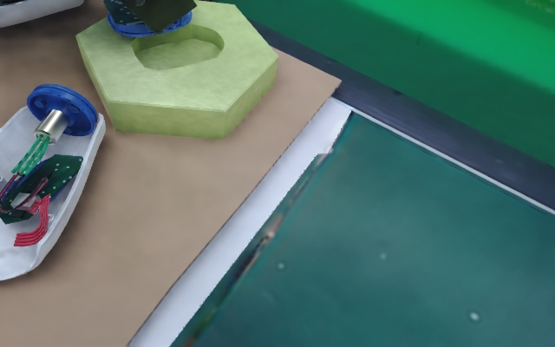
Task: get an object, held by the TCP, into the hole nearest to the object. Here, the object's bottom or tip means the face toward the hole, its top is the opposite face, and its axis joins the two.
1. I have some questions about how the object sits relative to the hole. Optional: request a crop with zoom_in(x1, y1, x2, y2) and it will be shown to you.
zoom_in(90, 0, 300, 210)
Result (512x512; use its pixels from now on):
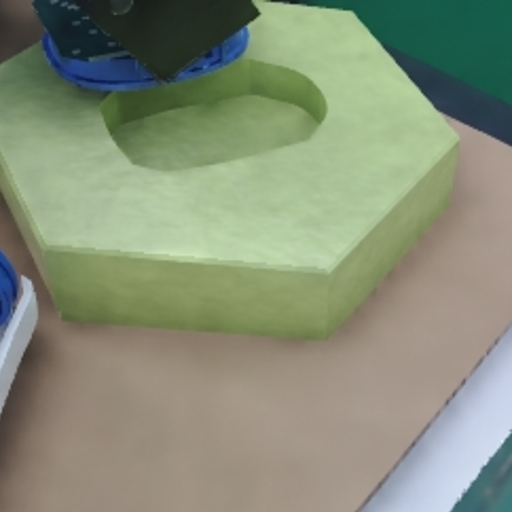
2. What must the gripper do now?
Shift the object 14.0 mm right and 21.7 mm to the near side. Then push it straight in.
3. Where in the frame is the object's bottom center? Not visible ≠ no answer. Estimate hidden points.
[152, 51]
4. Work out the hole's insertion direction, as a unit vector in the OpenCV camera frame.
[-0.14, 0.59, 0.80]
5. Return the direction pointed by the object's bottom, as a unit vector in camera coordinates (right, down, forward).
[-0.13, 0.59, 0.79]
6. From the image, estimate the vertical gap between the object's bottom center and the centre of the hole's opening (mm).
1.3 mm
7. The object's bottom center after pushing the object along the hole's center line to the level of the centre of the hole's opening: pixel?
[152, 56]
